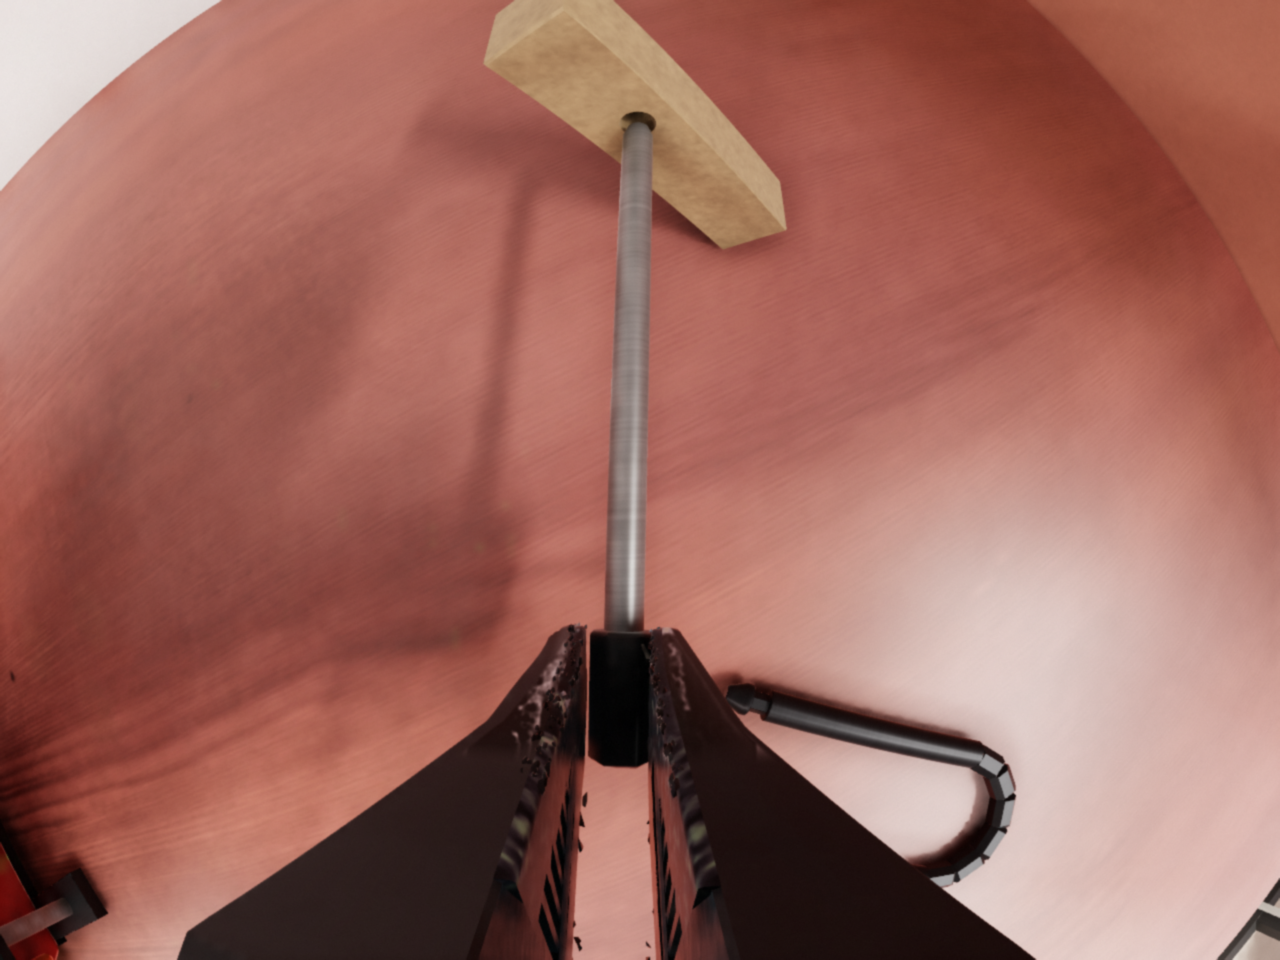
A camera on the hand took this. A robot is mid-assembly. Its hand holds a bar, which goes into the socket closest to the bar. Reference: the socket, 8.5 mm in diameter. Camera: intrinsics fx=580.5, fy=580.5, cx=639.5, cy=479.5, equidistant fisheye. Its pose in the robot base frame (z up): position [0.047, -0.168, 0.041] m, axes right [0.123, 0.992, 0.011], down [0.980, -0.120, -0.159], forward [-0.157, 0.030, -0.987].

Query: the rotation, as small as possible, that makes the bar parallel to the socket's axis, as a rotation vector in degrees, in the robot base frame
[0, 1, 1]

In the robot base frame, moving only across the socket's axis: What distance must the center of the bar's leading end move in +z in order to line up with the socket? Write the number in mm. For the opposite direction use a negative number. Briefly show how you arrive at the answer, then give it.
Move right ≈ -0.1 mm, along [0.12, 0.99, 0.01]
Move away from the camera ≈ -1.7 mm, along [0.00, 0.01, -1.00]
z: -0.1 × 0.01 + -1.7 × -1.0 = 1.7 mm
So: +1.7

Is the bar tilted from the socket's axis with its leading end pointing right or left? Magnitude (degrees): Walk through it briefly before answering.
Leading end at [638, 128]
50 mm back along its center line: [632, 311]
If it were straight, that would be at [638, 313]
The difference has a component of 5.8 px left
At about 5.12 px/mm, that's 5.8 / 5.12 = 1.1 mm
Its rear end leans asin(1.1 / 50) = 1° that way, so its leading end points right
So: Right, 1°

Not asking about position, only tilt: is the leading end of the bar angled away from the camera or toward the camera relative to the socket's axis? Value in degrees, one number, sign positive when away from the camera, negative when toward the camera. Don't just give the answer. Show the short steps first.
If it were straight, the bar would be seen about 46° from end-on
It's seen about 45° from end-on
Its rear end leans 46 - 45 = 1° toward the camera, so its leading end points away from the camera
So: +1

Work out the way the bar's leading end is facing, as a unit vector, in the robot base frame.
[-0.99, 0.14, -0.02]

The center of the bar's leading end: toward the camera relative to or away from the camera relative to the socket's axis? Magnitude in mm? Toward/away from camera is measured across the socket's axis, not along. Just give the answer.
Away, 1.7 mm
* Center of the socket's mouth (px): [637, 123]
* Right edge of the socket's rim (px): [656, 123]
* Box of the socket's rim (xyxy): [619, 111, 656, 135]
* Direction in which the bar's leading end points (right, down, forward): [0.02, -0.98, 0.18]
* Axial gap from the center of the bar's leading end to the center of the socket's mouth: 0.1 mm
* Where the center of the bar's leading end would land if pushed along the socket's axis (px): [638, 128]
